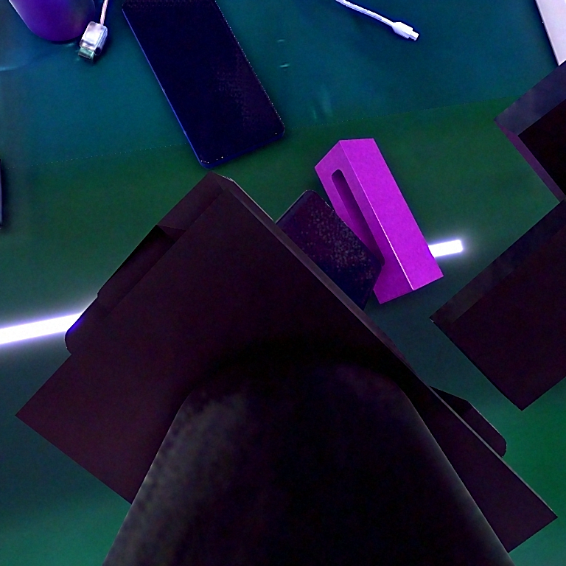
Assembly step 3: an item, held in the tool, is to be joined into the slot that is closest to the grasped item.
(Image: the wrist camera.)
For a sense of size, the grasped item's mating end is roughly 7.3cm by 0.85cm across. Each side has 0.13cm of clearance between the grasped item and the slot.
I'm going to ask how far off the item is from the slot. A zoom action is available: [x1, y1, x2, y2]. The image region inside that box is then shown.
[270, 130, 470, 330]
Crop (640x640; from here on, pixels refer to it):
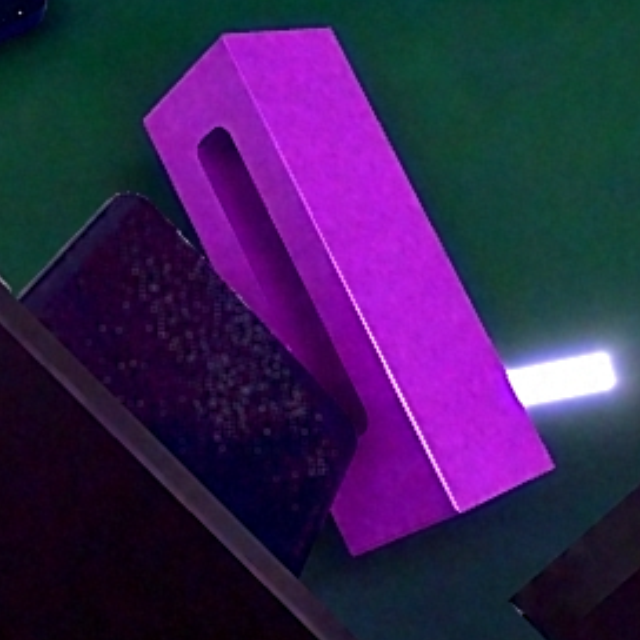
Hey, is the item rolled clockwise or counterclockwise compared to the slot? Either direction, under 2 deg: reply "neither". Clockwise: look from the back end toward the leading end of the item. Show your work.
Across its leading end, its midline runs from (129, 197) to (346, 431)
Matched to the slot, that would run from (130, 197) to (345, 431)
So it's rolled about 1° counterclockwise
=> neither
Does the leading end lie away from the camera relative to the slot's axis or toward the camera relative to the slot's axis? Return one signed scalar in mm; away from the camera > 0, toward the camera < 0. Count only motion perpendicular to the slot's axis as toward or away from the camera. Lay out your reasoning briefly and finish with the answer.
Leading end at (240, 317), slot at (280, 283)
Gap along the axis ≈ 18.1 mm
Pushed straight in, it lands at (297, 302)
Its miss has a component of 12.3 px toward the camera
Scale that way ≈ 3.55 px/mm
Offset = 12.3 / 3.55 = 3.5 mm
=> -3.5
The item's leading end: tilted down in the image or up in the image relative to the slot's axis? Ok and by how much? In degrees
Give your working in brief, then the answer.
Leading end at (240, 317)
30 mm back along its center line: (189, 394)
If it were straight, that would be at (135, 345)
The difference has a component of 60.8 px down in the image
At about 5.21 px/mm, that's 60.8 / 5.21 = 11.7 mm
Its back end leans asin(11.7 / 30) = 23° that way, so its leading end points up in the image
=> Up, 23 deg
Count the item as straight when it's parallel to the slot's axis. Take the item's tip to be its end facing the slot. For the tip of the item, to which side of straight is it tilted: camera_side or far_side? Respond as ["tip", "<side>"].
["tip", "far_side"]
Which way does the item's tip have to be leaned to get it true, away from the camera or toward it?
Toward
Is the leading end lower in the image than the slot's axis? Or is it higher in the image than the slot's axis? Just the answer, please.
Lower
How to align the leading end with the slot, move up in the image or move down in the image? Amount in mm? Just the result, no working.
Up, 4.9 mm
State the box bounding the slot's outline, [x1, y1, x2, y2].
[197, 129, 368, 441]
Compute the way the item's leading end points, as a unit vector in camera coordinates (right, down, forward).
[0.44, -0.59, 0.67]
